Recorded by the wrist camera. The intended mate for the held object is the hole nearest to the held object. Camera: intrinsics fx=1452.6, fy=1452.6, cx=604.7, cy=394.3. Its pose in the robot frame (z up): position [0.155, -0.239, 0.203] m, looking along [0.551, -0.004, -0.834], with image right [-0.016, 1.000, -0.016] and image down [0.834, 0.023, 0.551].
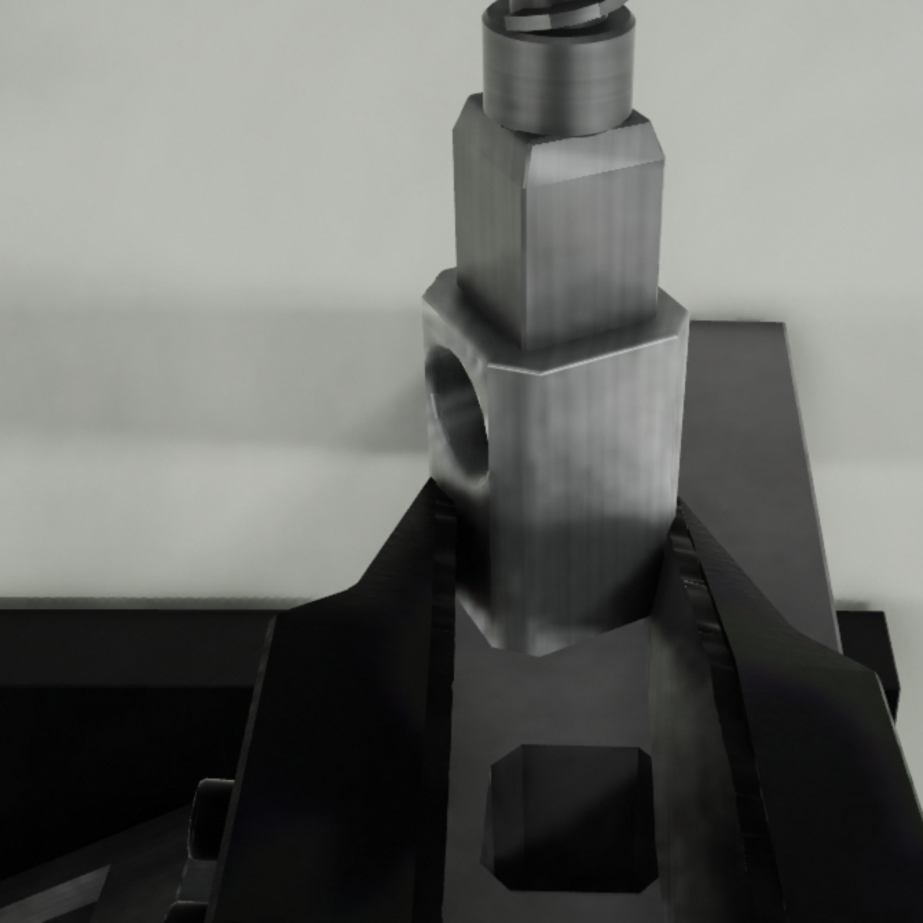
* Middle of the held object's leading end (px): [551, 577]
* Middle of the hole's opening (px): [577, 814]
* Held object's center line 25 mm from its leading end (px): [554, 342]
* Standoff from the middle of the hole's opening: 32.0 mm
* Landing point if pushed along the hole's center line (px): [553, 814]

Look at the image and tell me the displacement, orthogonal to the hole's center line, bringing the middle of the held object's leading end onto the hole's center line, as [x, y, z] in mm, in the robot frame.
[0.0, 2.5, 0.0]

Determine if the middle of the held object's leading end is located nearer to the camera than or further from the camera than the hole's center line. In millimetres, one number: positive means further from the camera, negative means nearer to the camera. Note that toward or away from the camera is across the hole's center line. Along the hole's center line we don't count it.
+0.1

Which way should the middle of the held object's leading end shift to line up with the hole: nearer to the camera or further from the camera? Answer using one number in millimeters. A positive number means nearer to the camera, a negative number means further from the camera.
+0.1

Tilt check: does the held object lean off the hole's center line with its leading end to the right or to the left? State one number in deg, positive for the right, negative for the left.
-1

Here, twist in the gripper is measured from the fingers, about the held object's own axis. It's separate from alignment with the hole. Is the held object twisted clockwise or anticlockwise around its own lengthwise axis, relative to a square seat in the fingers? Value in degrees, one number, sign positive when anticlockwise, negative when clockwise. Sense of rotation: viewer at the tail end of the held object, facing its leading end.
+27

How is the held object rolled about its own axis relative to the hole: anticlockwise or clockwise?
Anticlockwise

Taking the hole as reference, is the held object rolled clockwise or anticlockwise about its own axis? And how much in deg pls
31 degrees anticlockwise

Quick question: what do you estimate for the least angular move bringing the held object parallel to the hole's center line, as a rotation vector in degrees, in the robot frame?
[0, 0, 1]

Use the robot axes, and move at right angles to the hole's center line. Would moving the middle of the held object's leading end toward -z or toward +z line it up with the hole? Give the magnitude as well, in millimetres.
0.0 mm

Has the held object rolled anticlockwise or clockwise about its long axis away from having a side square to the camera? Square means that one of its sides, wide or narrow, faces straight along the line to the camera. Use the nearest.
Anticlockwise

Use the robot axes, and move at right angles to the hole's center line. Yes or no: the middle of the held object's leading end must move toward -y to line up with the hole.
No
